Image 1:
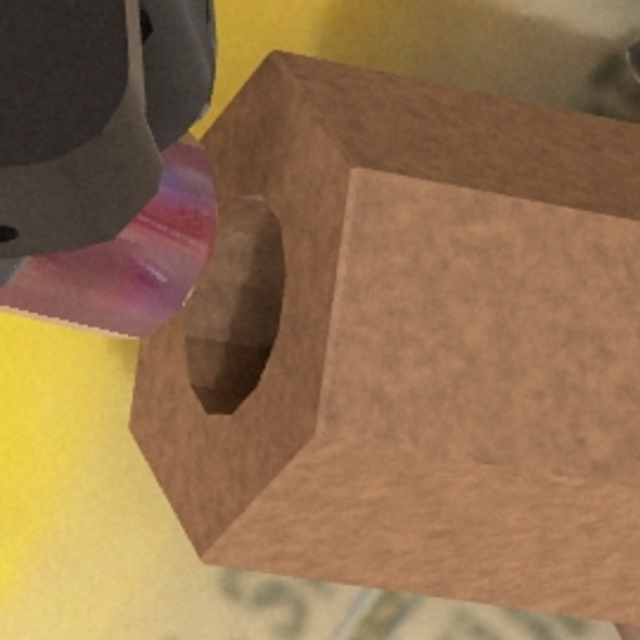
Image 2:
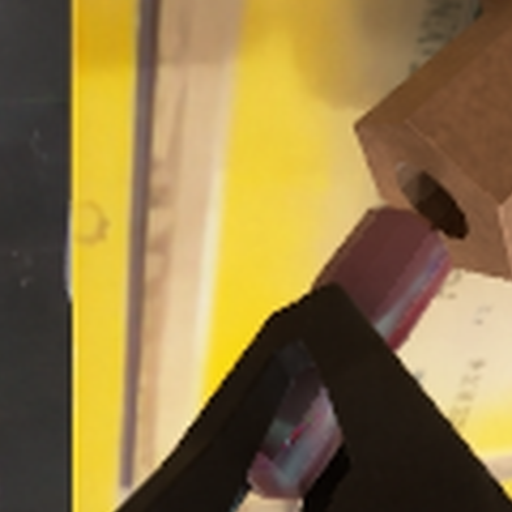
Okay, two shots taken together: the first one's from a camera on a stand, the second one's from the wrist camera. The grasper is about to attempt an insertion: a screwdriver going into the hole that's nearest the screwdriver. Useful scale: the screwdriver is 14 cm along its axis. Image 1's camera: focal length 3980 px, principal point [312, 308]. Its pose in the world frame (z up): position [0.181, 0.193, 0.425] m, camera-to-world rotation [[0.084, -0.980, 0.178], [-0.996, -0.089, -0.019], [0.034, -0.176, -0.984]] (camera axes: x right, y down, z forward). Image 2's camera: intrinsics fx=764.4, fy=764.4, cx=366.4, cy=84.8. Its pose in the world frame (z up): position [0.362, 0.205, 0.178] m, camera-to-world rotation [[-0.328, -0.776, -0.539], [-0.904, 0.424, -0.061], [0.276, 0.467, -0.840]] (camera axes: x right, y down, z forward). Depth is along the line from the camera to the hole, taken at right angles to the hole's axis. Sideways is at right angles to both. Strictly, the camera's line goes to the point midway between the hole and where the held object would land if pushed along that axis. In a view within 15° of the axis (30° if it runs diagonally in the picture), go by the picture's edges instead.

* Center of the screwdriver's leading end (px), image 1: [178, 238]
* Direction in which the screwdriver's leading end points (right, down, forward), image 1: [0.76, 0.19, 0.62]
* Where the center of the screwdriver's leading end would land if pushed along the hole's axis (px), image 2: [447, 199]
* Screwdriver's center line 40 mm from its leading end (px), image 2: [300, 394]
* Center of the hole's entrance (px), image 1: [234, 304]
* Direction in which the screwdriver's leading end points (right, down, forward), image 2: [0.54, -0.61, 0.57]
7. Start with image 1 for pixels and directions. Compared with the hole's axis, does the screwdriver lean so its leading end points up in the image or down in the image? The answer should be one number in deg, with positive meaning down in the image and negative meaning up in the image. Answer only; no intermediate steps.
3
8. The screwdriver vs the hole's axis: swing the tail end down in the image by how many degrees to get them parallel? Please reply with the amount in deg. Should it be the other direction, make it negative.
3
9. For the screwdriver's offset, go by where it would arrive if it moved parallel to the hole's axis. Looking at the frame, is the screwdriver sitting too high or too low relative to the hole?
Too high
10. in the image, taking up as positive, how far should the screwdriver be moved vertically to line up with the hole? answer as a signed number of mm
-5.2 mm
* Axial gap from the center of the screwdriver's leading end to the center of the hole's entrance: 9.4 mm
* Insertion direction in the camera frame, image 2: [0.70, -0.58, 0.41]
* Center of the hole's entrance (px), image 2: [430, 201]
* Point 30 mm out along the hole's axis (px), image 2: [331, 297]
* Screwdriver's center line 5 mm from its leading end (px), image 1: [135, 227]
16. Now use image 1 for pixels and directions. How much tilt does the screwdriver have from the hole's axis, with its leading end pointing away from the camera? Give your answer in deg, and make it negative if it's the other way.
13
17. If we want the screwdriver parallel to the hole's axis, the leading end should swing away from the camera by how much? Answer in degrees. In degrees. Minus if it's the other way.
-13
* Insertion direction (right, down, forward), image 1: [0.89, 0.15, 0.43]
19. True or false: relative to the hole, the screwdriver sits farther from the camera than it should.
False
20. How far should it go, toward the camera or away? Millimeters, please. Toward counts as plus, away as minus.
-5.7 mm
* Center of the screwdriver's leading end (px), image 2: [417, 229]
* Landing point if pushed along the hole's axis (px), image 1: [268, 254]
